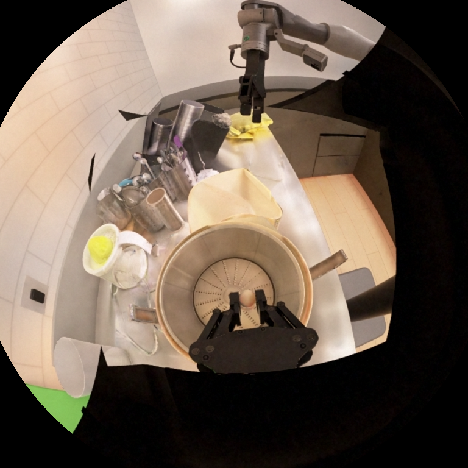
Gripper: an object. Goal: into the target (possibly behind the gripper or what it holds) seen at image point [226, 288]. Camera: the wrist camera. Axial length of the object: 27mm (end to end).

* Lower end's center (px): x=246, y=301
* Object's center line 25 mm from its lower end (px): x=247, y=298
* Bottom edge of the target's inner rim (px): x=226, y=364
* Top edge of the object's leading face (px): x=246, y=292
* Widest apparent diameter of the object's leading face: 20 px
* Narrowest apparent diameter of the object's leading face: 19 px
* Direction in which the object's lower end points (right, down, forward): [0.03, 0.48, 0.88]
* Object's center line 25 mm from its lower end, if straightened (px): x=244, y=297
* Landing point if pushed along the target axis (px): x=246, y=301
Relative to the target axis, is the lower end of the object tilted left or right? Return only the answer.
Left
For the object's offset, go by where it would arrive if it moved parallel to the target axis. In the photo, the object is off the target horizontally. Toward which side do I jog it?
The left side
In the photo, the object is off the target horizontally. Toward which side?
The right side
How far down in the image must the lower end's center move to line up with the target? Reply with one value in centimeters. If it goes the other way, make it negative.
-1.6
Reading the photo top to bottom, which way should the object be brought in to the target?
Toward the top
